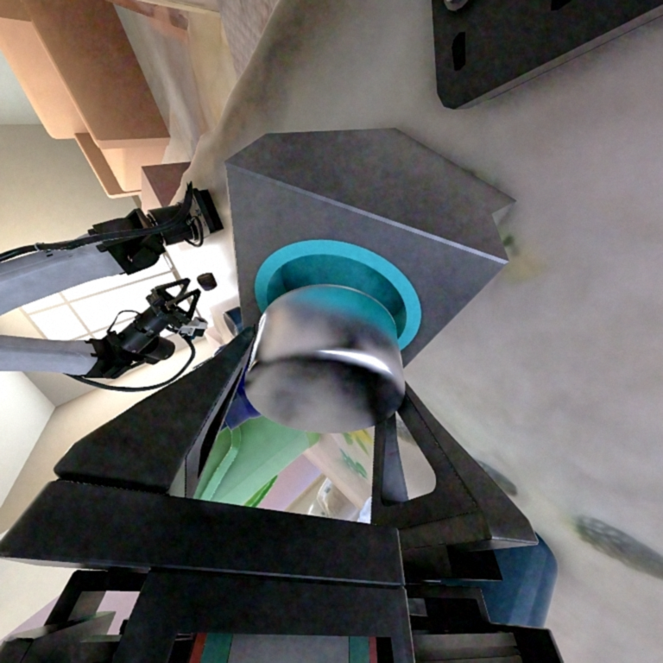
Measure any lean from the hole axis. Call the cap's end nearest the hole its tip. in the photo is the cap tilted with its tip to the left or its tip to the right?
left
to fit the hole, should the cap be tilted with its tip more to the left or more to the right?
right
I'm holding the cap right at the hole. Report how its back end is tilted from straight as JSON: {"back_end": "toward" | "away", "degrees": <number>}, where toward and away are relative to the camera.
{"back_end": "toward", "degrees": 8}
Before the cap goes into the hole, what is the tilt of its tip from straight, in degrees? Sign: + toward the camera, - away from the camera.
-8°
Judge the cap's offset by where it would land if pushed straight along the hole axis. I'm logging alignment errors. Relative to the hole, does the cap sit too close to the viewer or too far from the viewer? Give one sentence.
It sits too far from the viewer.
